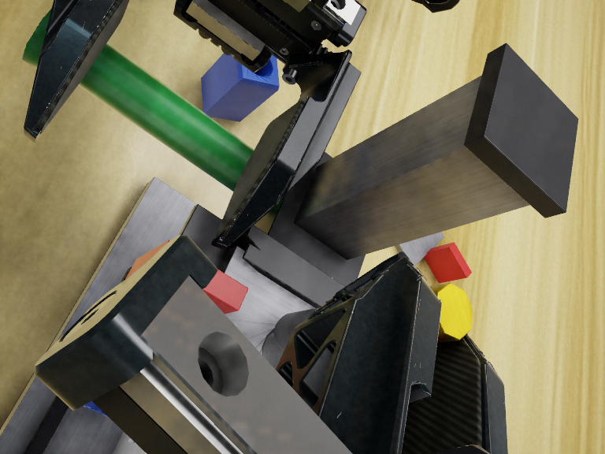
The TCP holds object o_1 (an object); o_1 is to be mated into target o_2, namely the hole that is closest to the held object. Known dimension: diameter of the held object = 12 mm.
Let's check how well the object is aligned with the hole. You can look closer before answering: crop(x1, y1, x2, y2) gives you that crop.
crop(210, 280, 370, 440)
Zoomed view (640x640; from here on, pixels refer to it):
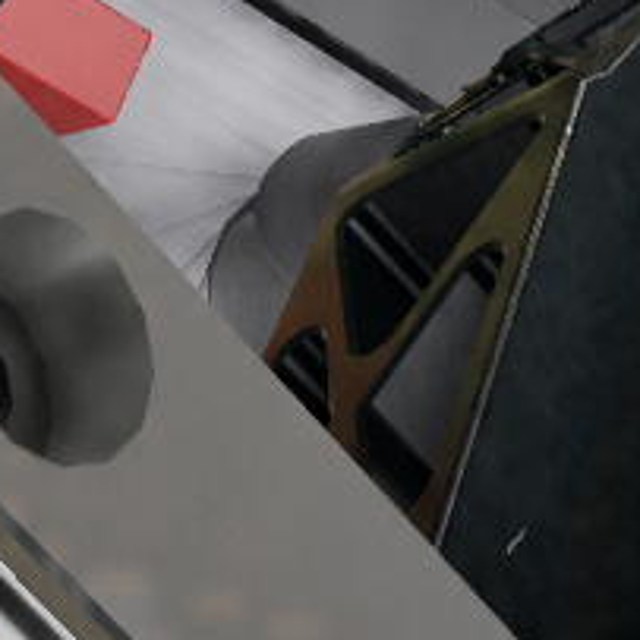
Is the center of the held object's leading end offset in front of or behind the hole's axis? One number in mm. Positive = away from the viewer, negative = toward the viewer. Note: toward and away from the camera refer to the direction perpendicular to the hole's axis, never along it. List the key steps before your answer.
Leading end at [308, 214], hole at [304, 293]
Gap along the axis ≈ 4.0 mm
Pushed straight in, it lands at [281, 218]
Its miss has a component of 14.4 px toward the viewer
Scale that way ≈ 10.81 px/mm
Offset = 14.4 / 10.81 = 1.3 mm
=> -1.3
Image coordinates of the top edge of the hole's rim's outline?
[292, 187]
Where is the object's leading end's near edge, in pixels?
[248, 221]
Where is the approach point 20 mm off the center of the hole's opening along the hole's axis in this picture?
[454, 279]
